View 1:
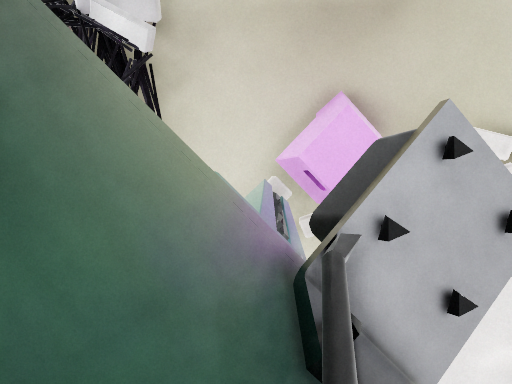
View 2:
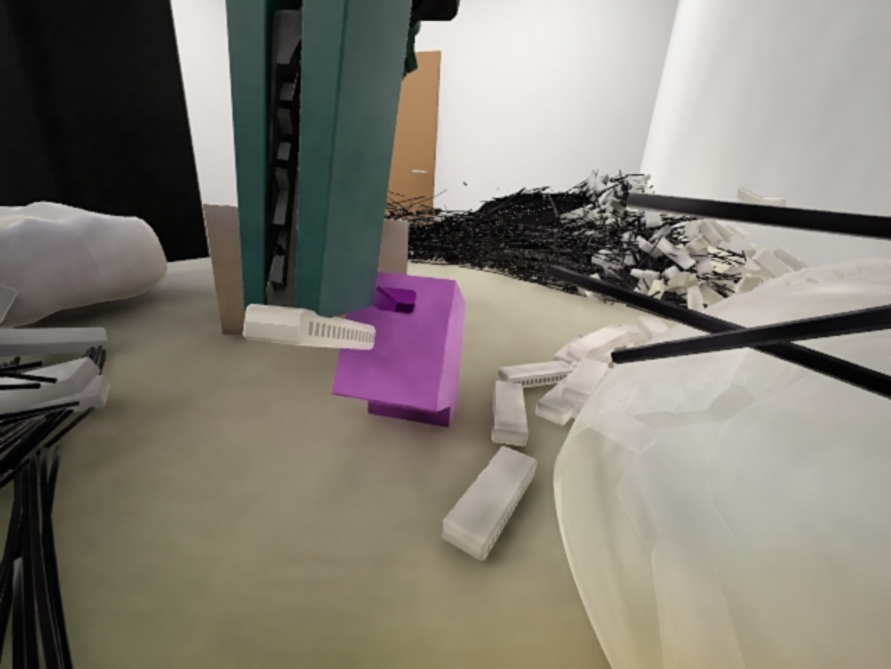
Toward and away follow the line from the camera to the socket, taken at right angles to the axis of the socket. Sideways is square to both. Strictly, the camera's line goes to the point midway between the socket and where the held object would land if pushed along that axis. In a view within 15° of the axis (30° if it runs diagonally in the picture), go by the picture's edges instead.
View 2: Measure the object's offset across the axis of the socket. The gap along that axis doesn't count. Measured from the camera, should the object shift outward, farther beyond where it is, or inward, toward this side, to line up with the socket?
Inward
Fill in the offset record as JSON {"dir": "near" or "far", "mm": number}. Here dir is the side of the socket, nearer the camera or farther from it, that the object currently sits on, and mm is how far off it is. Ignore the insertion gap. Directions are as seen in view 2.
{"dir": "far", "mm": 1}
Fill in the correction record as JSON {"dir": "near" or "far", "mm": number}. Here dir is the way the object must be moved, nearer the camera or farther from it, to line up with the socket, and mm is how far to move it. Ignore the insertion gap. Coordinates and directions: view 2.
{"dir": "near", "mm": 1}
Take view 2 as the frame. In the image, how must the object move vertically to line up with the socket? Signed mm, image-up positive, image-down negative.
+13 mm
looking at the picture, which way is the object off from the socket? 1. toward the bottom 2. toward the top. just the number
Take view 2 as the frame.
1
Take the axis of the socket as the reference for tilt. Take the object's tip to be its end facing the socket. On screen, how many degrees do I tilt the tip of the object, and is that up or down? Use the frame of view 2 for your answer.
4°, down
